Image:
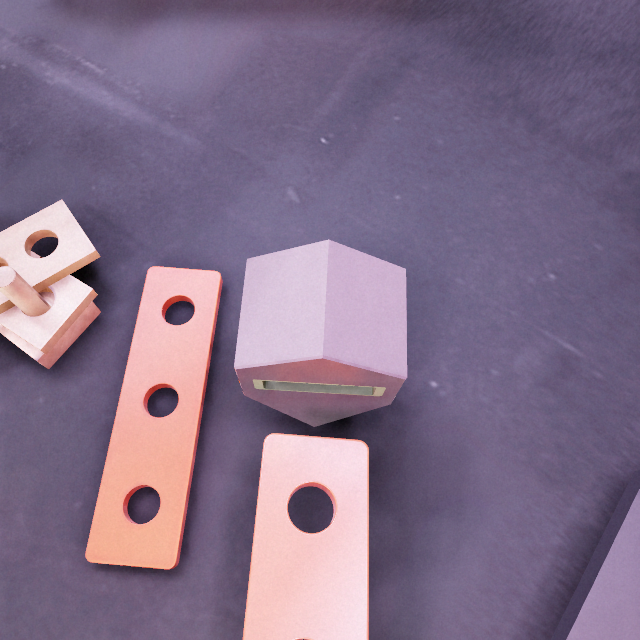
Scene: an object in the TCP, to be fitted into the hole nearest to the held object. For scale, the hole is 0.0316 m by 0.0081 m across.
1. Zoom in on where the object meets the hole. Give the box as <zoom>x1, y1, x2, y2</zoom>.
<zoom>150, 300, 490, 640</zoom>
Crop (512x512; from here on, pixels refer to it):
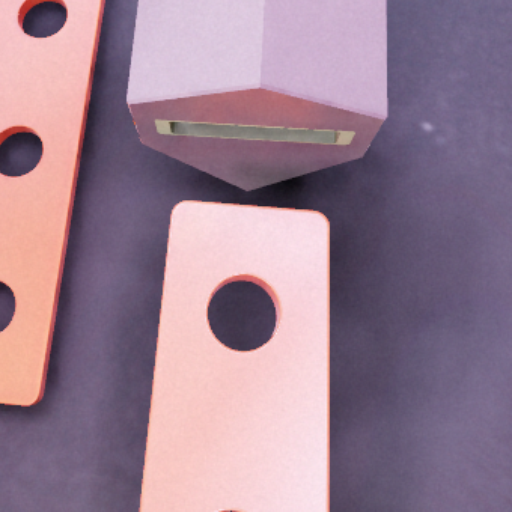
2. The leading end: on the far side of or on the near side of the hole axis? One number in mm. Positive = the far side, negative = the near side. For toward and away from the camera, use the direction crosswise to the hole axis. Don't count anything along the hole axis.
+4
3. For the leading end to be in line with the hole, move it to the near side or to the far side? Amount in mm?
near side, 4 mm
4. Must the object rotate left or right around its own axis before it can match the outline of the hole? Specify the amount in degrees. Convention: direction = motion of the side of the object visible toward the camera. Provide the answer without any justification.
left, 3°
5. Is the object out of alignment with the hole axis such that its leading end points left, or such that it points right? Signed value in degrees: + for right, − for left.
0
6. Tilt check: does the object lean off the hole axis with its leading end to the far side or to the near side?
far side
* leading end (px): (250, 208)
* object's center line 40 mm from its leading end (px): (236, 450)
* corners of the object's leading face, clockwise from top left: (174, 198), (327, 210), (322, 217), (174, 206)
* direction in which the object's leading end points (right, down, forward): [0.05, -0.89, 0.45]
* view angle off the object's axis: 75°
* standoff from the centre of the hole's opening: 13 mm
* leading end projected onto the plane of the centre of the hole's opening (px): (254, 138)
